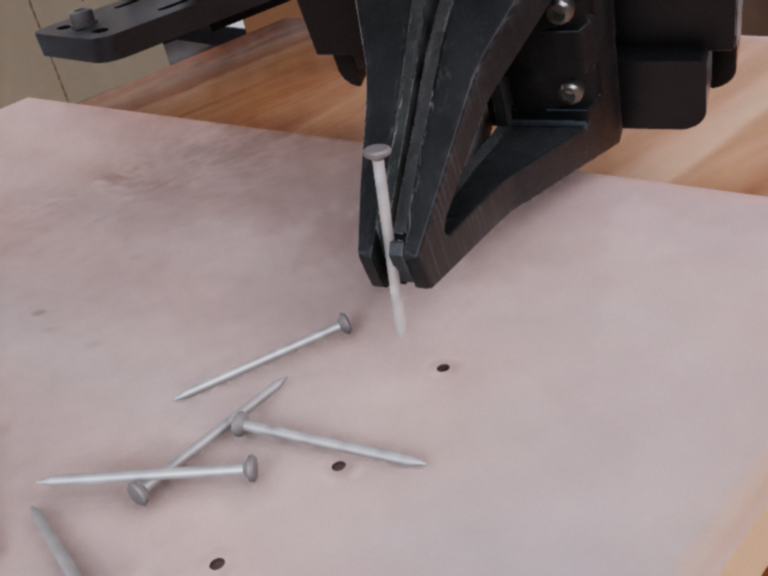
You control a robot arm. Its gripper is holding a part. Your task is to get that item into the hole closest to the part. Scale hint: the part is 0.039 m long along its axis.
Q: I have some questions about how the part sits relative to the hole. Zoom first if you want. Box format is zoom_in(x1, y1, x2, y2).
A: zoom_in(280, 180, 530, 430)
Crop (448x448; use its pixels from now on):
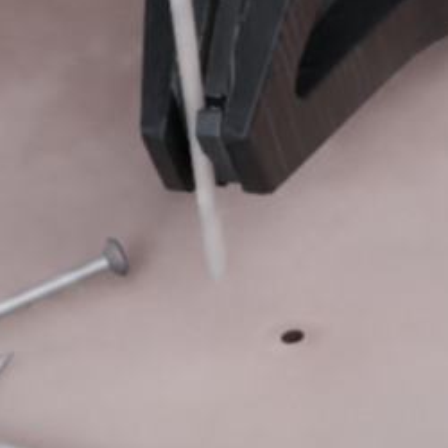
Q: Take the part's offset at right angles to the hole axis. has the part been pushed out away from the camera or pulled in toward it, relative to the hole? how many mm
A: pushed out away from the camera, 1.0 mm
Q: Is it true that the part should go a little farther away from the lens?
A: No
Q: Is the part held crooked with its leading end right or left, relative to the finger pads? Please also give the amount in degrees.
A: 0°
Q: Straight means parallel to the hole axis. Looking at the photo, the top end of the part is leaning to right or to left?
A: right
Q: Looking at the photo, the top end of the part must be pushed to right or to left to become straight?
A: left
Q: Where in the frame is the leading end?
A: (219, 289)
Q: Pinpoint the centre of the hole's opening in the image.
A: (292, 336)
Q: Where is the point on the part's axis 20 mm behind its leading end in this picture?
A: (196, 118)
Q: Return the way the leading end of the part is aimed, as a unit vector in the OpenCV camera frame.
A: [0.12, 0.86, 0.49]
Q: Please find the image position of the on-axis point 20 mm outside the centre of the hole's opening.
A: (257, 173)
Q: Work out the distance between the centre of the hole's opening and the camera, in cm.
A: 17.7 cm
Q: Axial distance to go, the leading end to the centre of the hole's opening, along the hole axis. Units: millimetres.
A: 7.1 mm
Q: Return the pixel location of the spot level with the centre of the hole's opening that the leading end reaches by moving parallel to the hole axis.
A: (232, 344)
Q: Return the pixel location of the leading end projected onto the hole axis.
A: (280, 281)
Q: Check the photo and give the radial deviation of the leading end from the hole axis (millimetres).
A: 6.4 mm
